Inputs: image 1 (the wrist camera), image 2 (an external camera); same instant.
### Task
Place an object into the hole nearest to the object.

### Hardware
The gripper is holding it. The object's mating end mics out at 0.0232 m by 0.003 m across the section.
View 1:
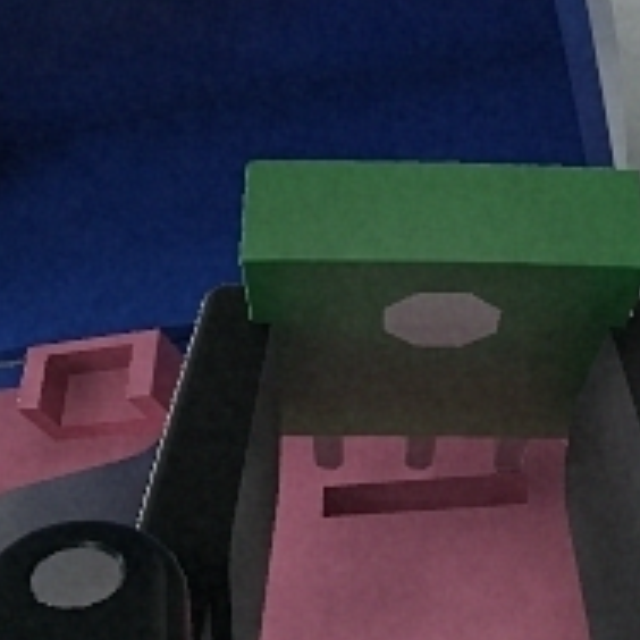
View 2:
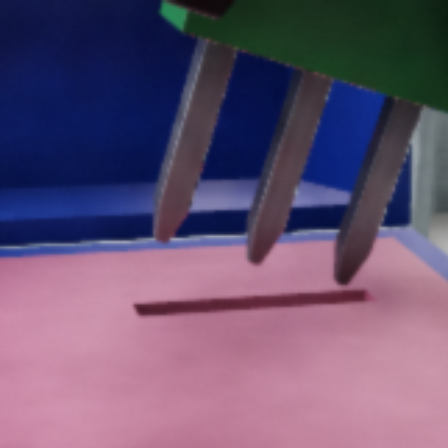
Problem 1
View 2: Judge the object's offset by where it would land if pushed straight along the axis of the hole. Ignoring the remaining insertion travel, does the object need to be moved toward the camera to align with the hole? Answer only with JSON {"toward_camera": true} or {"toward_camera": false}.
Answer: {"toward_camera": true}
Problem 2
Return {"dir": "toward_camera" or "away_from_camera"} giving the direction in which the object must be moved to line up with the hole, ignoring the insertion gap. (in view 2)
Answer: {"dir": "toward_camera"}
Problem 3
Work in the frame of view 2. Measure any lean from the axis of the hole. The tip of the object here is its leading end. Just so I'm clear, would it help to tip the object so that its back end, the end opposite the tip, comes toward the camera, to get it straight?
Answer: Yes
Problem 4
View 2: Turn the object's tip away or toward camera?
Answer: away
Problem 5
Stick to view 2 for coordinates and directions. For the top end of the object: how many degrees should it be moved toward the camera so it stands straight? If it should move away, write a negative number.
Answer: +2°
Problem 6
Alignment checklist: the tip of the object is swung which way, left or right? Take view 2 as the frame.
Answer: left
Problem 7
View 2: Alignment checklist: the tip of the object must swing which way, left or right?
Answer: right
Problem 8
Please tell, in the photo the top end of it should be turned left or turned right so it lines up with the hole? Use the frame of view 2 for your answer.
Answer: left
